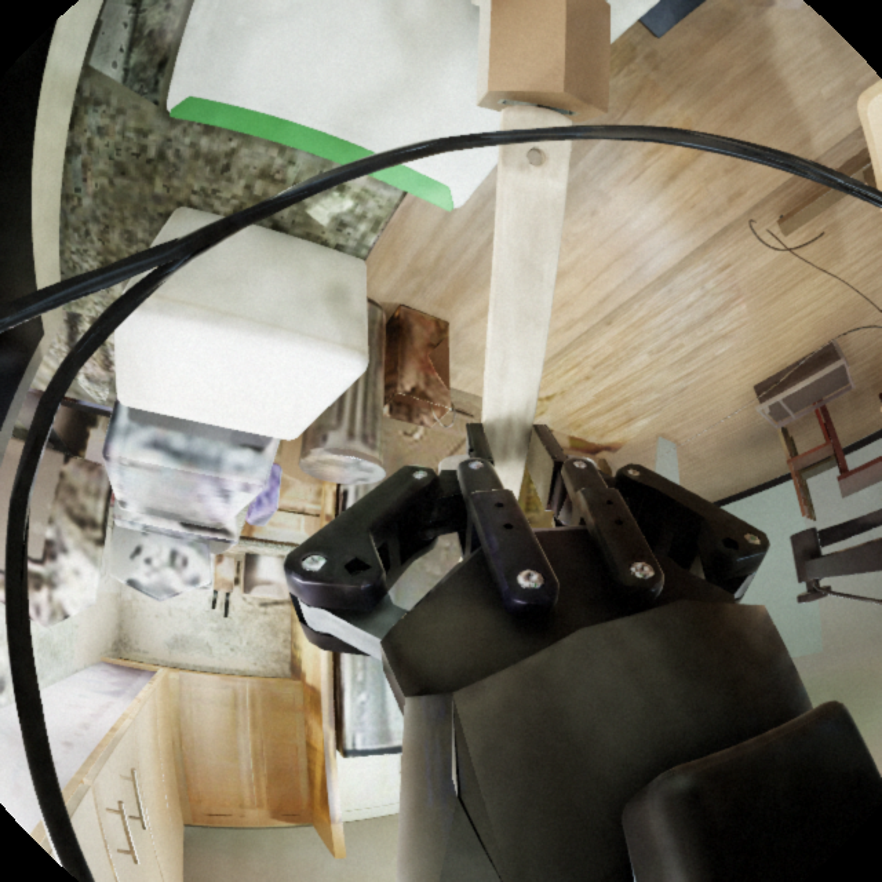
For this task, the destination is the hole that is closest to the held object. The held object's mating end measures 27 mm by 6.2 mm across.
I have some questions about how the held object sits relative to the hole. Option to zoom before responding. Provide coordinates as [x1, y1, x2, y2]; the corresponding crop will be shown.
[360, 50, 720, 410]
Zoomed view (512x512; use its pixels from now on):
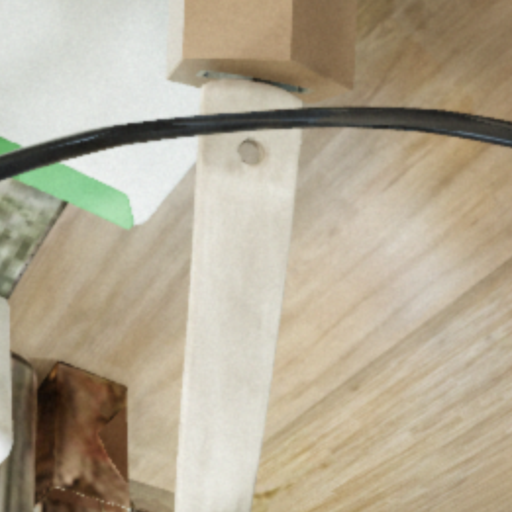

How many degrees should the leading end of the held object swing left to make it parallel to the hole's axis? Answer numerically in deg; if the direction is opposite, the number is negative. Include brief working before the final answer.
Leading end at (254, 83)
50 mm back along its center line: (243, 258)
If it were straight, that would be at (241, 257)
The difference has a component of 2.3 px right
At about 3.81 px/mm, that's 2.3 / 3.81 = 0.6 mm
Its tail end leans asin(0.6 / 50) = 1° that way, so its leading end points left
=> -1

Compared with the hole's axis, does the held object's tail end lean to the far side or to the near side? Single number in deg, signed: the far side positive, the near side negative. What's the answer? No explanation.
-6

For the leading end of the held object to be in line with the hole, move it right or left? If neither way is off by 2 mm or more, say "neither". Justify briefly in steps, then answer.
Leading end at (254, 83), hole at (256, 81)
Gap along the axis ≈ 2.0 mm
Pushed straight in, it lands at (254, 76)
Its miss has a component of 2.0 px left
Scale that way ≈ 3.85 px/mm
Offset = 2.0 / 3.85 = 0.5 mm
=> neither
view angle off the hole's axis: 75°
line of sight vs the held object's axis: 70°
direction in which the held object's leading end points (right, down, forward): [0.05, -0.87, -0.48]
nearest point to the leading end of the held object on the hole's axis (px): (255, 88)
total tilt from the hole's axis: 6°
